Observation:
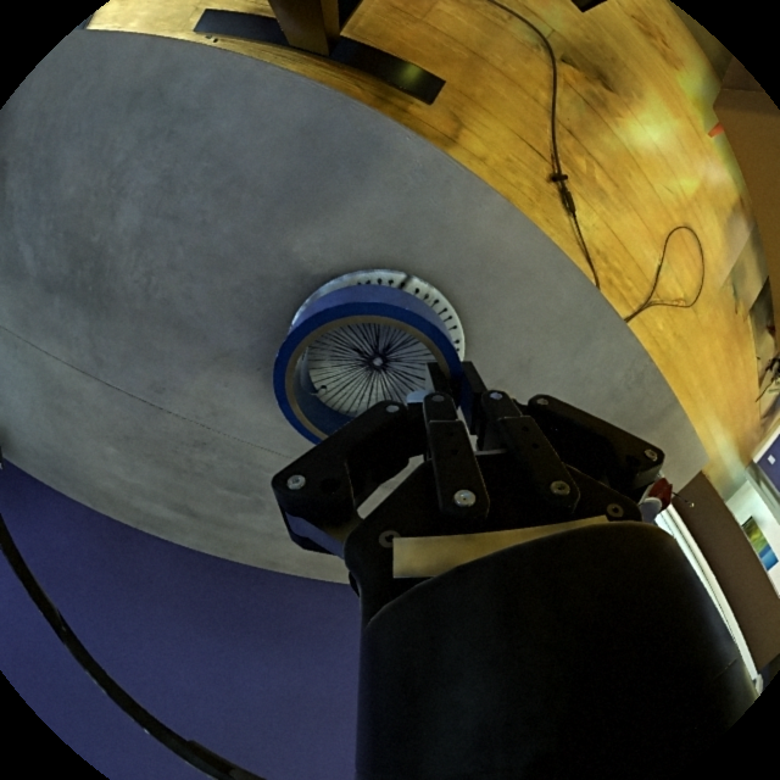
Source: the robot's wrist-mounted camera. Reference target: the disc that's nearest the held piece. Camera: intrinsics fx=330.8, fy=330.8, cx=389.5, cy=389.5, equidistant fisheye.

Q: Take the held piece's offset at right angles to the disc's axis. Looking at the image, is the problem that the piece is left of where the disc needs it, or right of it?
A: It's left of it.
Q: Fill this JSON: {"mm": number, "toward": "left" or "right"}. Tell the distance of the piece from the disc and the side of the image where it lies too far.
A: {"mm": 5, "toward": "left"}
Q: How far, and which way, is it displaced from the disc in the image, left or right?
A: 5 mm left
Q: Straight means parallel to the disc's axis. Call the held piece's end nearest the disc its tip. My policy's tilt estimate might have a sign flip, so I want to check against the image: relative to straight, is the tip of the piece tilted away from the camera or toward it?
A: The tip is tilted away from the camera.
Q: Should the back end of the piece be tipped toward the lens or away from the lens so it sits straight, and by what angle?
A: Away from the lens, 2°
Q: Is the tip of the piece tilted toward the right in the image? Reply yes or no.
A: yes
